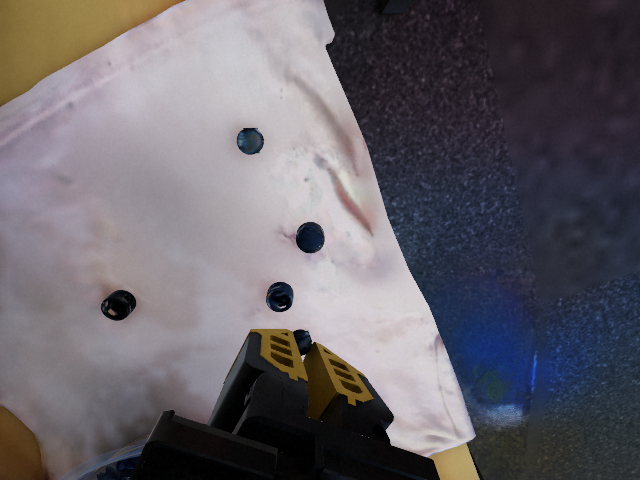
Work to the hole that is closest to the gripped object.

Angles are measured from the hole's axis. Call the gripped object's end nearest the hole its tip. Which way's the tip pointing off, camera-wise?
Away from the camera.

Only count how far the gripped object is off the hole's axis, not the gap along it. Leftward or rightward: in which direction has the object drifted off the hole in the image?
Rightward

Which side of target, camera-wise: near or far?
Far.

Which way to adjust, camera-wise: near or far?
Near.

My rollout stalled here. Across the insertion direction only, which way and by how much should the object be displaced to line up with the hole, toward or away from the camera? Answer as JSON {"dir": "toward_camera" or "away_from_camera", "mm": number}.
{"dir": "toward_camera", "mm": 17.9}
